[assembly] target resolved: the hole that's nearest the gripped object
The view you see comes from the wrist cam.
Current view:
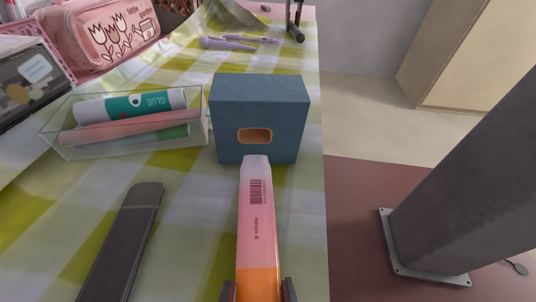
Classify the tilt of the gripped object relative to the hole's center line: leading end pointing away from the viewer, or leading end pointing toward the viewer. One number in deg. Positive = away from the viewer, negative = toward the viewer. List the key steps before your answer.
If it were straight, the gripped object would be seen about 49° from end-on
It's seen about 51° from end-on
Its rear end leans 51 - 49 = 2° away from the viewer, so its leading end points toward the viewer
Final answer: -2

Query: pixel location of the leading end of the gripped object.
[255, 158]

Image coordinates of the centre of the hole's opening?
[254, 136]

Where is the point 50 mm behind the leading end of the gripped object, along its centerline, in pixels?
[256, 213]

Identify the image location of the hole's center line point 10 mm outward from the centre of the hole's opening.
[255, 143]

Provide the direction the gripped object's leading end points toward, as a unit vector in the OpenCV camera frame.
[-0.06, -0.76, 0.65]

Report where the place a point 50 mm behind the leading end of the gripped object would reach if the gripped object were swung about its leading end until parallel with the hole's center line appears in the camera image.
[257, 211]

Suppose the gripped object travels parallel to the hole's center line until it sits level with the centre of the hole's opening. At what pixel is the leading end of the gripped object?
[254, 136]

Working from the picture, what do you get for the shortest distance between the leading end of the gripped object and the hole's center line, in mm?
0.3 mm
